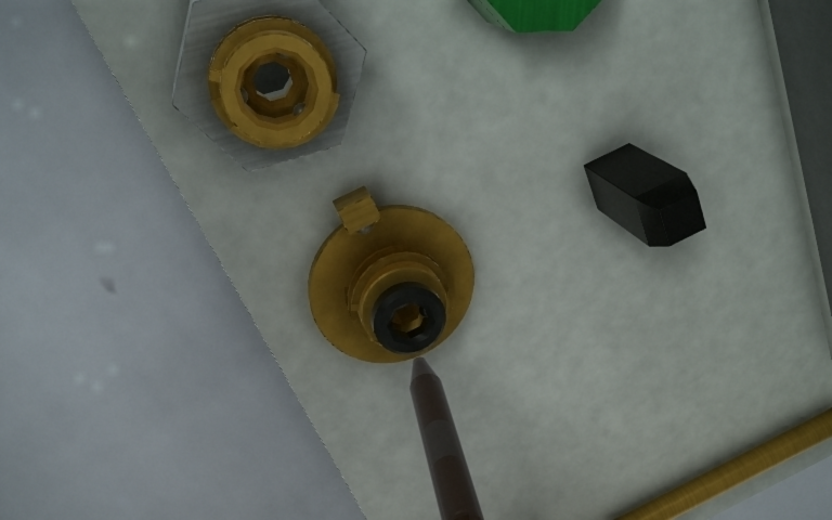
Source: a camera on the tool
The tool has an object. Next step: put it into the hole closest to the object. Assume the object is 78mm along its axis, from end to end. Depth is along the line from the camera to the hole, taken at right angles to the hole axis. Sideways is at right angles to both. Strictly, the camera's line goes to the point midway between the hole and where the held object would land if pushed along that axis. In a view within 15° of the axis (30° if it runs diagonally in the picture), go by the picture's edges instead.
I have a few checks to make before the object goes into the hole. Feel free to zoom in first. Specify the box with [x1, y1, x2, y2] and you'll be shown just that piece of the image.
[360, 290, 520, 450]
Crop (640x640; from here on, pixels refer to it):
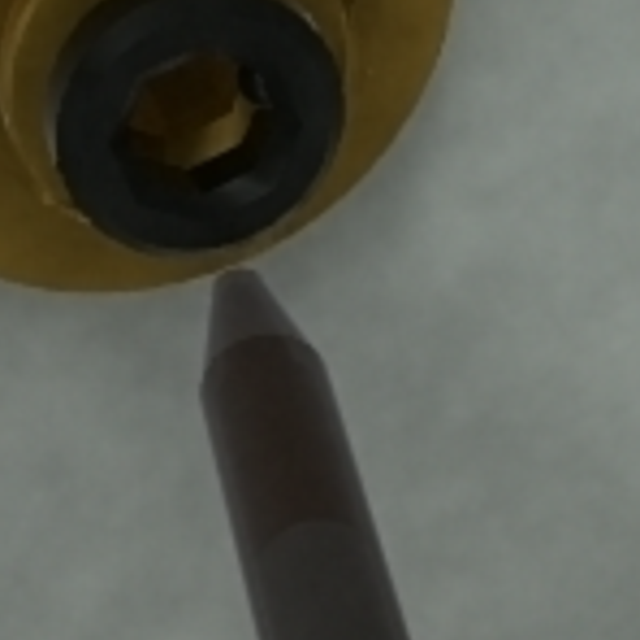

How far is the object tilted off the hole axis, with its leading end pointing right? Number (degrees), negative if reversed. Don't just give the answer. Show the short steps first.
Leading end at (237, 290)
30 mm back along its center line: (321, 594)
If it were straight, that would be at (374, 561)
The difference has a component of 62.7 px left
At about 19.07 px/mm, that's 62.7 / 19.07 = 3.3 mm
Its back end leans asin(3.3 / 30) = 6° that way, so its leading end points right
=> 6

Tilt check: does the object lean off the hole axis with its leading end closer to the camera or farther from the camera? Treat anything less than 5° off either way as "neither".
neither

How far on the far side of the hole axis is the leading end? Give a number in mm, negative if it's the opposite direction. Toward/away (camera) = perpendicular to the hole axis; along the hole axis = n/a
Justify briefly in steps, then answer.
Leading end at (237, 290), hole at (206, 133)
Gap along the axis ≈ 2.6 mm
Pushed straight in, it lands at (227, 270)
Its miss has a component of 130.5 px farther from the camera
Scale that way ≈ 14.35 px/mm
Offset = 130.5 / 14.35 = 9.1 mm
=> 9.1
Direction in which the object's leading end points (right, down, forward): [-0.14, -0.42, 0.90]
